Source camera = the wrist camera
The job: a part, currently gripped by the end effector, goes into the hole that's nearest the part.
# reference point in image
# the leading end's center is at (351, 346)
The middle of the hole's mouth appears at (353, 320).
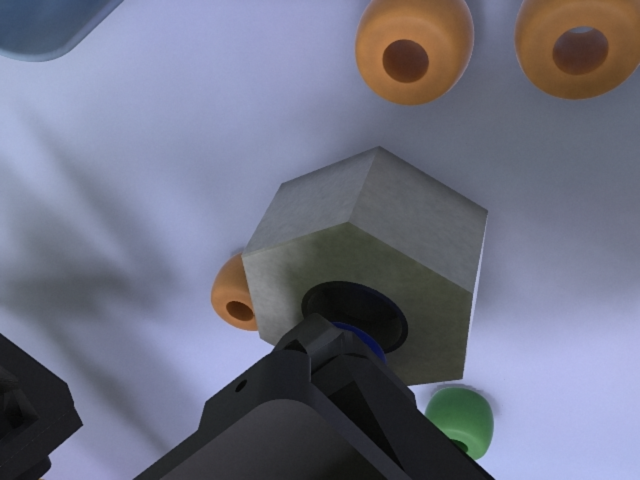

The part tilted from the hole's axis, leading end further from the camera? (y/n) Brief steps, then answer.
If it were straight, the part would be seen about 54° from end-on
It's seen about 59° from end-on
Its back end leans 59 - 54 = 5° further from the camera, so its leading end points nearer to the camera
Answer: No
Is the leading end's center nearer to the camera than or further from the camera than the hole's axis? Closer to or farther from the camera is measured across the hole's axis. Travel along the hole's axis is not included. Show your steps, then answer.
Leading end at (351, 346), hole at (353, 320)
Gap along the axis ≈ 2.0 mm
Pushed straight in, it lands at (353, 341)
Its miss has a component of 20.0 px further from the camera
Scale that way ≈ 1.94 px/mm
Offset = 20.0 / 1.94 = 10.3 mm
Answer: Further
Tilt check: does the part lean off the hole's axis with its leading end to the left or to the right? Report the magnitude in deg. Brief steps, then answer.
Leading end at (351, 346)
10 mm back along its center line: (338, 370)
If it were straight, that would be at (343, 371)
The difference has a component of 5.0 px to the left
At about 3.29 px/mm, that's 5.0 / 3.29 = 1.5 mm
Its back end leans asin(1.5 / 10) = 9° that way, so its leading end points to the right
Answer: Right, 9 deg
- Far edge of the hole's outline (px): (344, 347)
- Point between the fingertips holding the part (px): (332, 357)
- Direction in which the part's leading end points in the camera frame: [0.45, -0.65, 0.61]
